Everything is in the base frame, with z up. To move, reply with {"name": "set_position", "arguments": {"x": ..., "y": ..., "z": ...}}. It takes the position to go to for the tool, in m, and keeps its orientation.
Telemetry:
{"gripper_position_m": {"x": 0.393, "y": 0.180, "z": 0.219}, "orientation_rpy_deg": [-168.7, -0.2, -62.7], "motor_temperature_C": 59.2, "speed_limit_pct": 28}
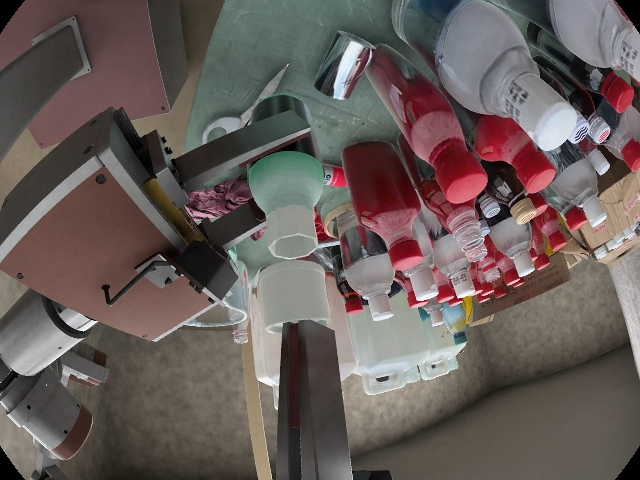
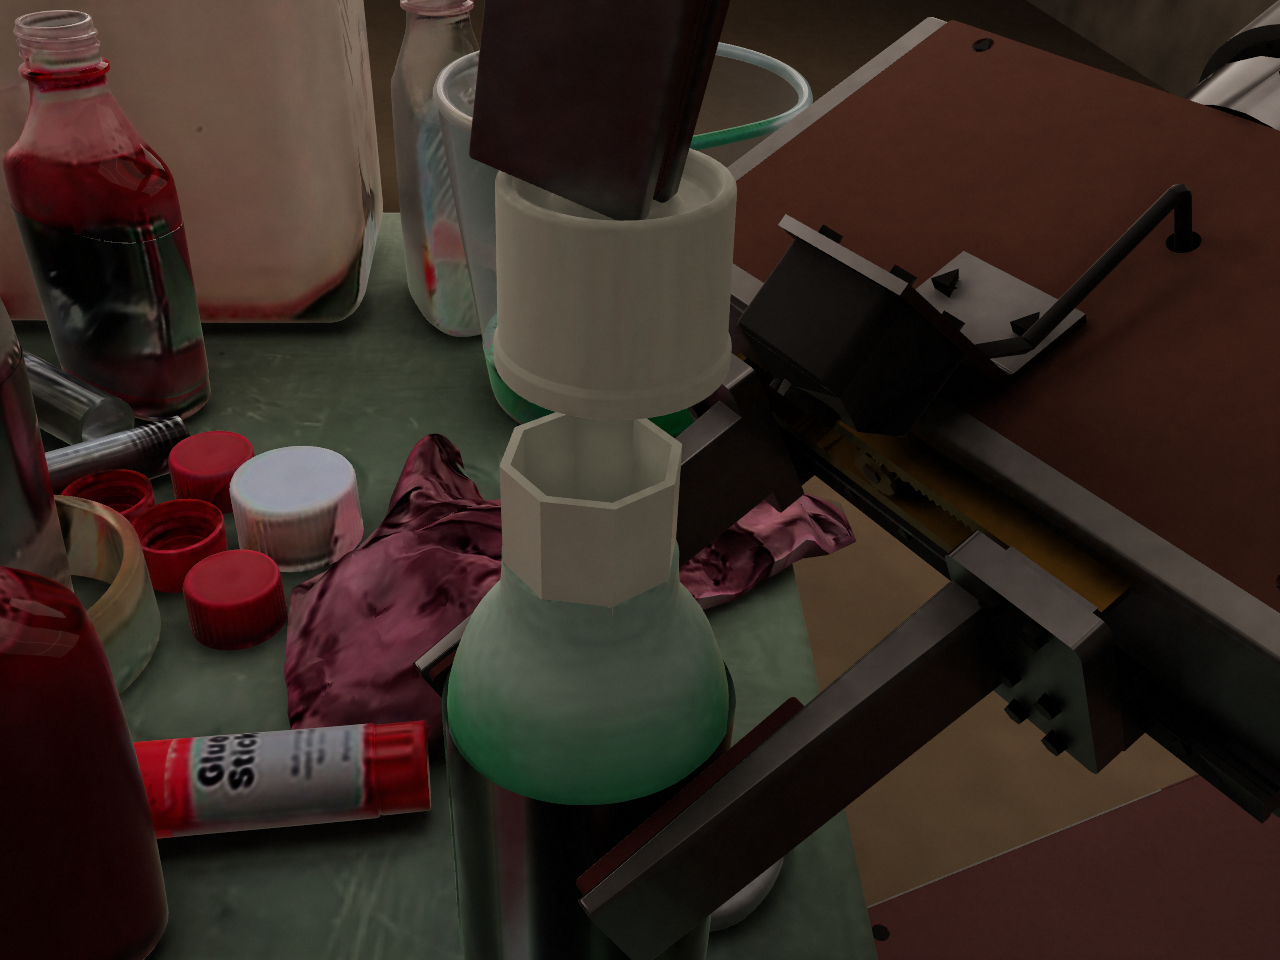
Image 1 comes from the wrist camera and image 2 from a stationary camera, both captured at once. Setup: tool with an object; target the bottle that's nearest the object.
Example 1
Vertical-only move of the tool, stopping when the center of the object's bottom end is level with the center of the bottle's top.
{"name": "set_position", "arguments": {"x": 0.393, "y": 0.180, "z": 0.205}}

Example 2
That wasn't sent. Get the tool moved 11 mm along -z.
{"name": "set_position", "arguments": {"x": 0.393, "y": 0.180, "z": 0.208}}

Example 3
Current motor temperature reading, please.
59.2 C
